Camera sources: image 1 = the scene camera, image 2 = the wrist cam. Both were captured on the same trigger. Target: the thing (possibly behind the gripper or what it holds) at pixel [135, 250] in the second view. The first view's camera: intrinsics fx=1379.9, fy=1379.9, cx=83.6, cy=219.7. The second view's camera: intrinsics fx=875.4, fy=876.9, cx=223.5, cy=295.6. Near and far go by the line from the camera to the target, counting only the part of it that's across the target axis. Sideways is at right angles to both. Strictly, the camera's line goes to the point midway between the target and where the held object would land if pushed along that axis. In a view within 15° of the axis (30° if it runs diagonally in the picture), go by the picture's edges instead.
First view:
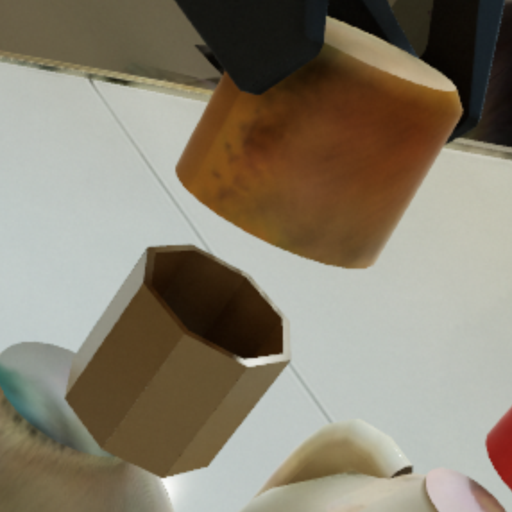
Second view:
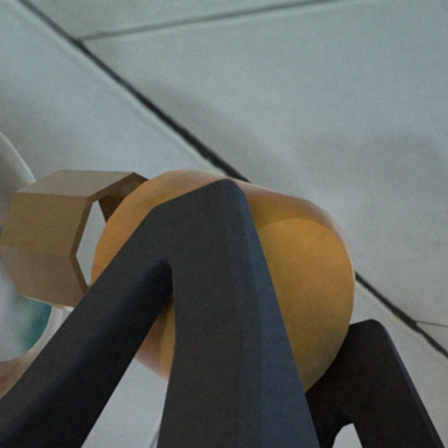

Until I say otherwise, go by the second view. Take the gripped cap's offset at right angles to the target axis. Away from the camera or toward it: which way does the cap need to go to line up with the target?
away

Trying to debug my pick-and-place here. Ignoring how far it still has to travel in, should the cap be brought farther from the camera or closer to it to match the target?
Farther

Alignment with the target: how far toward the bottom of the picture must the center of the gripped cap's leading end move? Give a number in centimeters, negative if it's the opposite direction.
-0.2

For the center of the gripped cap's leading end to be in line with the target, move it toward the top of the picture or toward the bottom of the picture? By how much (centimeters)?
up, 0.2 cm

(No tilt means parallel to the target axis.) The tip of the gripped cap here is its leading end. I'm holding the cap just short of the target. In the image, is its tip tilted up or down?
Up

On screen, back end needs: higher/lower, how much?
Higher, 11°

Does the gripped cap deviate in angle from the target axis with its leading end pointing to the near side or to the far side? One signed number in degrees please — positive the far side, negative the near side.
5
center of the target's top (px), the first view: (218, 302)
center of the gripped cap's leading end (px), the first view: (275, 211)
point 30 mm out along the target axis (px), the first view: (323, 157)
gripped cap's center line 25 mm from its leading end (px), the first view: (348, 65)
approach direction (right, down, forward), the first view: [-0.47, 0.74, 0.48]
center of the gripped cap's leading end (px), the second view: (179, 268)
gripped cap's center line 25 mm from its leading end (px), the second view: (271, 315)
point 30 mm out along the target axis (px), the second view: (248, 266)
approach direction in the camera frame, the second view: [-0.68, -0.12, 0.73]
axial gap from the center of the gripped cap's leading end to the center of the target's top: 1.7 cm
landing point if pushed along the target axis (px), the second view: (120, 259)
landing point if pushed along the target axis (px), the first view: (219, 290)

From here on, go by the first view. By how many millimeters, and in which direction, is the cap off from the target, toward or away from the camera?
3 mm away from the camera

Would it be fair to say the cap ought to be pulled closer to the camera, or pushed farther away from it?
pulled

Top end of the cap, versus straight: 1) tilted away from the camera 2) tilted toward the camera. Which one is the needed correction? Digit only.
2

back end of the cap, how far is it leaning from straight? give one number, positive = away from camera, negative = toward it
+8°
